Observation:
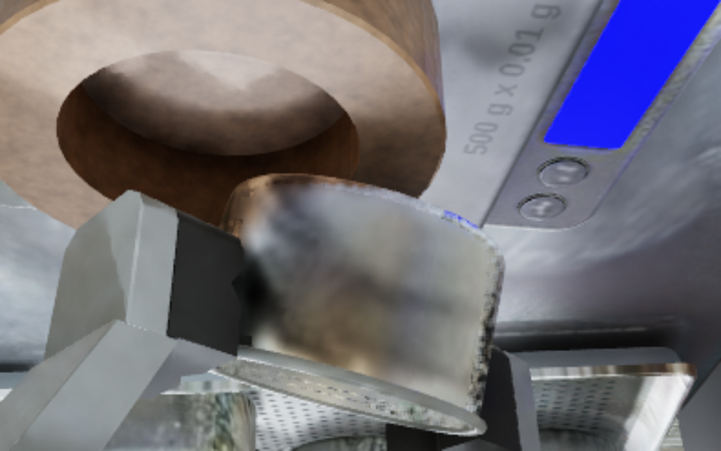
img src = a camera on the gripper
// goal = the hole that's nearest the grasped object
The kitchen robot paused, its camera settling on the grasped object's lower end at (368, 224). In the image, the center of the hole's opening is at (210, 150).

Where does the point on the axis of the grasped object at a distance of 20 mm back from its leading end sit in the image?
(332, 365)

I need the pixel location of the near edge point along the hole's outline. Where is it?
(202, 50)

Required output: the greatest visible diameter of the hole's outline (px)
306 px

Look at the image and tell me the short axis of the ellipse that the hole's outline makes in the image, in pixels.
175 px

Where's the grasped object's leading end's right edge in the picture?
(503, 260)

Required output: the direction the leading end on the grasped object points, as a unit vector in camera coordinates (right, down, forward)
[0.25, -0.92, 0.30]

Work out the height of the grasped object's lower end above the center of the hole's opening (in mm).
11 mm

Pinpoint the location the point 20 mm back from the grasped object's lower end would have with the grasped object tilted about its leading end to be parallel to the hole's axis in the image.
(370, 359)

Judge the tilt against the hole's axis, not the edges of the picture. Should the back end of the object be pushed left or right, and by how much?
Right, 13°

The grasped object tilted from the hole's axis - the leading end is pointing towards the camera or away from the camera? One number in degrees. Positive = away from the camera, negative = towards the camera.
-16

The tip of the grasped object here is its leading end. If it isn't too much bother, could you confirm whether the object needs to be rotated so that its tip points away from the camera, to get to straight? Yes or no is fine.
Yes
